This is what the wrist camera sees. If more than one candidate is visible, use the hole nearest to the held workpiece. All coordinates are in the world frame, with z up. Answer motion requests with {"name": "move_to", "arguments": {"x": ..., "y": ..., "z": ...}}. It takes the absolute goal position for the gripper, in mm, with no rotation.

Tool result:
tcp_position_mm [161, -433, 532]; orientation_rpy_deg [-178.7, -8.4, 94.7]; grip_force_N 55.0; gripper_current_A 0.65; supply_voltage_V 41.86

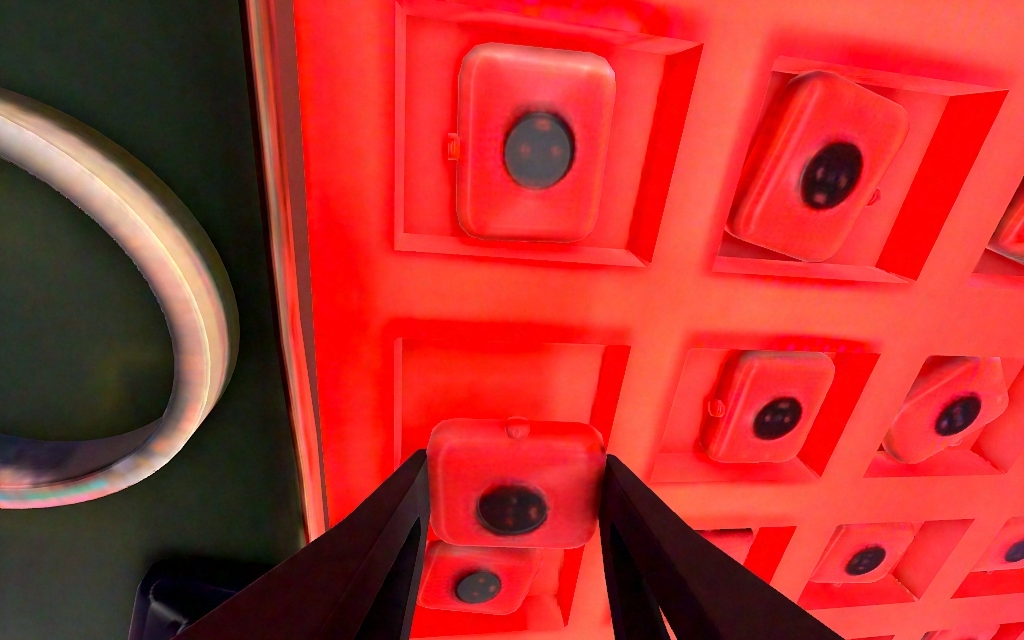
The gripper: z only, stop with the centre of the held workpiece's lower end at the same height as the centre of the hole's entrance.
{"name": "move_to", "arguments": {"x": 161, "y": -433, "z": 517}}
